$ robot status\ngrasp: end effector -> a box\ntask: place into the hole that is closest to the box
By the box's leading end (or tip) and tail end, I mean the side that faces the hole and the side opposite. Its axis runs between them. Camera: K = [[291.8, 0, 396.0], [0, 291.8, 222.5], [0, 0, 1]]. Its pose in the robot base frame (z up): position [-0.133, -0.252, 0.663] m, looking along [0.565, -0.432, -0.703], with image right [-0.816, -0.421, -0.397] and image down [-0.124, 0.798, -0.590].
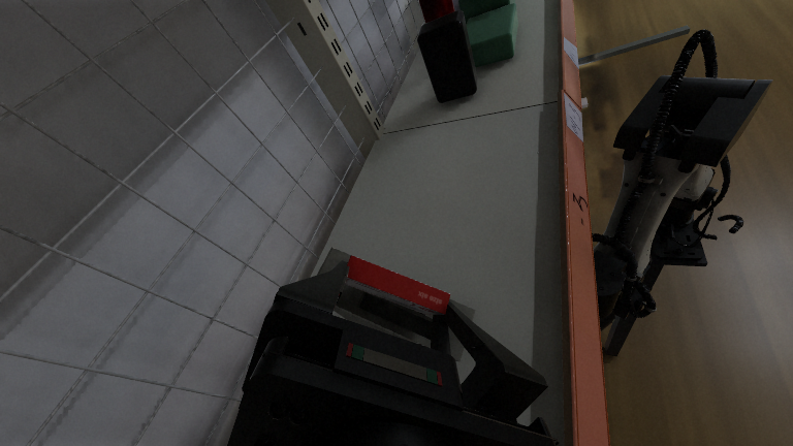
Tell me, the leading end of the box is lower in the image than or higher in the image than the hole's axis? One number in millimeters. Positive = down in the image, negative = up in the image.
-17.7
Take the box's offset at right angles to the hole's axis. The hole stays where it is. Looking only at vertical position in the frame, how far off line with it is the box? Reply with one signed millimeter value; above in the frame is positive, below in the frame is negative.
+17.7 mm
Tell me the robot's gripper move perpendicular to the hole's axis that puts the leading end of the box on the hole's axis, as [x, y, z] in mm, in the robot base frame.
[-15.6, 10.4, -11.2]
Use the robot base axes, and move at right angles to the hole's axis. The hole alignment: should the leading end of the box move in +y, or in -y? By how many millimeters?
+y, 10.4 mm
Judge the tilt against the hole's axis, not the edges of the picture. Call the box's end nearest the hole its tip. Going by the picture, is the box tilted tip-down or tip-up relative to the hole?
tip-up
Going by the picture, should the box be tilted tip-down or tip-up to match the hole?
tip-down
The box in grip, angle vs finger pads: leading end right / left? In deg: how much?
Right, 1°
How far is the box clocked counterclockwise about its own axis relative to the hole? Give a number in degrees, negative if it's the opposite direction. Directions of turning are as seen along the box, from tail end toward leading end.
4
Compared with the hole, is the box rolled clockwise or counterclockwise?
Counterclockwise
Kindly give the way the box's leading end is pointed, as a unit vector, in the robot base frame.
[0.69, -0.07, -0.72]
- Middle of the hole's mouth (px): (403, 316)
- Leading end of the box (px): (385, 289)
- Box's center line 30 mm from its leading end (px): (396, 286)
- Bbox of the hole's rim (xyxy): [356, 288, 449, 345]
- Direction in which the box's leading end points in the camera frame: [-0.25, 0.28, 0.93]
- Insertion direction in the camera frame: [-0.08, 0.36, 0.93]
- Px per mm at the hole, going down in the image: 1.5
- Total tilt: 11°
